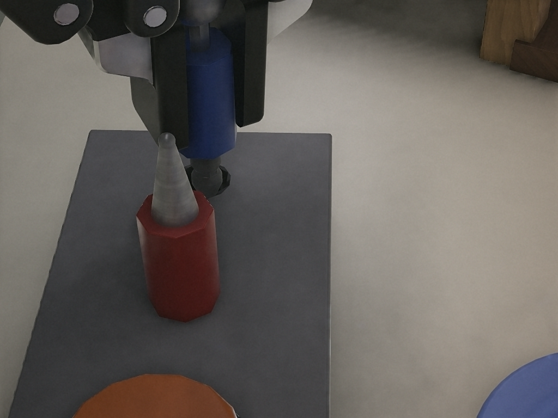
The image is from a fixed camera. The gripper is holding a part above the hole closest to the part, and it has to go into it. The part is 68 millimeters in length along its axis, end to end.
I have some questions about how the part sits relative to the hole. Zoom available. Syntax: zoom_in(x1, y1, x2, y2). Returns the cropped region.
zoom_in(120, 50, 330, 260)
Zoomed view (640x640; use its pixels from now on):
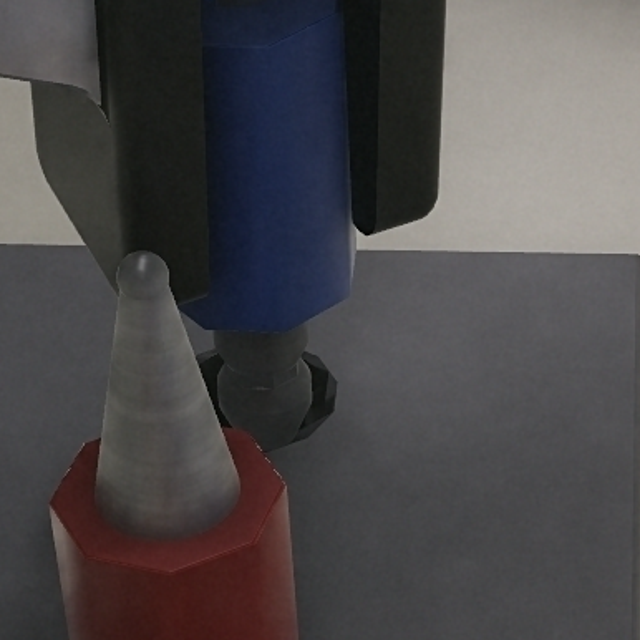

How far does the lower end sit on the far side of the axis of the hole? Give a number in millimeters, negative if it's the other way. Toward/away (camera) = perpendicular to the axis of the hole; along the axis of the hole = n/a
-8.8

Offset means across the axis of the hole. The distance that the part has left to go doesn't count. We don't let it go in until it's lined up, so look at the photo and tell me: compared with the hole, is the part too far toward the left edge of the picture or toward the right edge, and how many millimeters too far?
Toward the right edge, 1.1 mm

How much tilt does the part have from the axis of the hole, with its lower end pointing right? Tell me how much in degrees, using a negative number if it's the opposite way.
-1

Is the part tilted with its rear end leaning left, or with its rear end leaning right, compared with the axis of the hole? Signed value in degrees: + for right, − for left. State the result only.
1
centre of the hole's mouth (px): (251,395)
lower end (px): (267,433)
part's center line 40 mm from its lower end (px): (240,49)
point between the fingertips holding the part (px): (238,198)
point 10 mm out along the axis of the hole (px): (244,309)
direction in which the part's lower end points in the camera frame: [0.00, 0.73, 0.68]
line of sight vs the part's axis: 48°
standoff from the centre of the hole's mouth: 3.2 mm
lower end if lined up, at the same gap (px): (249,368)
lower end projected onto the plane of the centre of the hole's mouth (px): (270,460)
